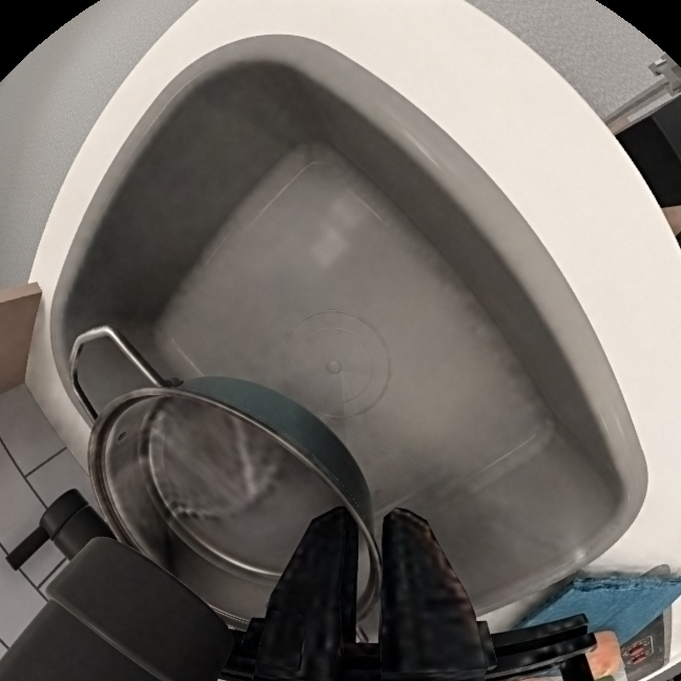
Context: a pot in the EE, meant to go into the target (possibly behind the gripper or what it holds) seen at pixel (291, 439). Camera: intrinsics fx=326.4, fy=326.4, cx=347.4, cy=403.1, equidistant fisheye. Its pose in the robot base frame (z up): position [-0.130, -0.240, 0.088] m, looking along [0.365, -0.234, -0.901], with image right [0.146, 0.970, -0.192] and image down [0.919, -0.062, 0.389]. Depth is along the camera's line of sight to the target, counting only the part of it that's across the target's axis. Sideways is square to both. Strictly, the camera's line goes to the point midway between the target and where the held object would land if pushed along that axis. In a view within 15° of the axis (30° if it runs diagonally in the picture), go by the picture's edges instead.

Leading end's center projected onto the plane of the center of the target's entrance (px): (253, 486)

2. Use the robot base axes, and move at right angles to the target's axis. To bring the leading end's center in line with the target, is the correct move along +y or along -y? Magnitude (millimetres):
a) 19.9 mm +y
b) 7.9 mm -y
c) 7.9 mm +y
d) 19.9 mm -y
a

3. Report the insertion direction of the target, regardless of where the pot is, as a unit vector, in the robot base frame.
[0.00, 0.00, -1.00]

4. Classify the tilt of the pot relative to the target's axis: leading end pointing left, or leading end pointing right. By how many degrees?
0 degrees

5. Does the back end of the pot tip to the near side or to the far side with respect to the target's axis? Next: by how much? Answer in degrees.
1 degree to the near side
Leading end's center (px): (247, 493)

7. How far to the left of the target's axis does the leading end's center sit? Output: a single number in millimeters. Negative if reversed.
+1.4

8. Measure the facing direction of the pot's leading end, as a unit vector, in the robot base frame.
[0.01, -0.02, -1.00]
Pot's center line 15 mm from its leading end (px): (228, 521)
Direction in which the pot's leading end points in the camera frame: [0.18, -0.38, 0.91]
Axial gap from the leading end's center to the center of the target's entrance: 4.6 mm

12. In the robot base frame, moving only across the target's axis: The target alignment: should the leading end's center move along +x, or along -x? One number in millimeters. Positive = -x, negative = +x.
+18.9

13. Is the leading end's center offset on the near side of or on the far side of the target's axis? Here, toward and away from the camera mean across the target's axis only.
Far side

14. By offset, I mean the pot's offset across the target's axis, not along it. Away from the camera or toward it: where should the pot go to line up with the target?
Toward it
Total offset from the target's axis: 27.4 mm
